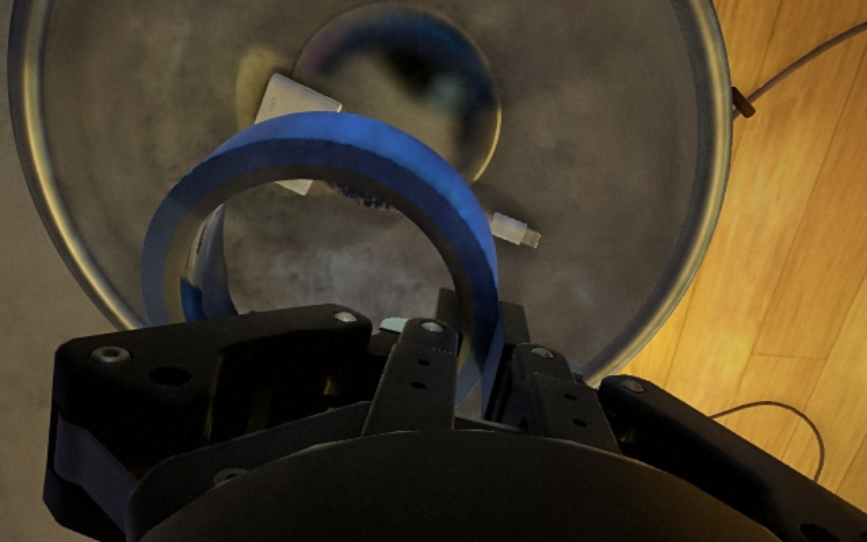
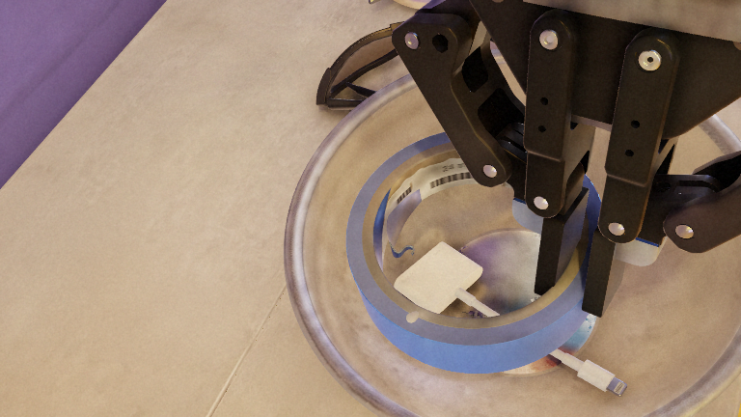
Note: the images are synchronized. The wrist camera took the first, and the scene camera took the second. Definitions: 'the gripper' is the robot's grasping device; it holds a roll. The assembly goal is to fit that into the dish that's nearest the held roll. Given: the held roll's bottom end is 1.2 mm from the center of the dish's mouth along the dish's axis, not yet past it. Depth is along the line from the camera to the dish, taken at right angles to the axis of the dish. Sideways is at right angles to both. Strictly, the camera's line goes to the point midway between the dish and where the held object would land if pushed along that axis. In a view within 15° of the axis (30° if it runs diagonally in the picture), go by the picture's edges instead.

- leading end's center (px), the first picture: [336, 270]
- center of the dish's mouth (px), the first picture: [362, 190]
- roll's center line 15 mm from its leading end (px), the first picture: [326, 296]
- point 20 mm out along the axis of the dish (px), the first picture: [350, 220]
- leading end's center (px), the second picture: [475, 259]
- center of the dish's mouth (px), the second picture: [513, 214]
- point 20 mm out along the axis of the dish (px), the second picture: [513, 185]
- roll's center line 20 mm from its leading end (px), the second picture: [472, 231]
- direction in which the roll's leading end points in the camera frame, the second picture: [0.17, 0.57, 0.80]
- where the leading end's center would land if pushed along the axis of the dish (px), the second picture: [475, 260]
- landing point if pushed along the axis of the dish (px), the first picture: [337, 268]
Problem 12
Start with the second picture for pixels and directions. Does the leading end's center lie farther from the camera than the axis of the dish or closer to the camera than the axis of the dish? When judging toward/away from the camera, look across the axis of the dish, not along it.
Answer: closer
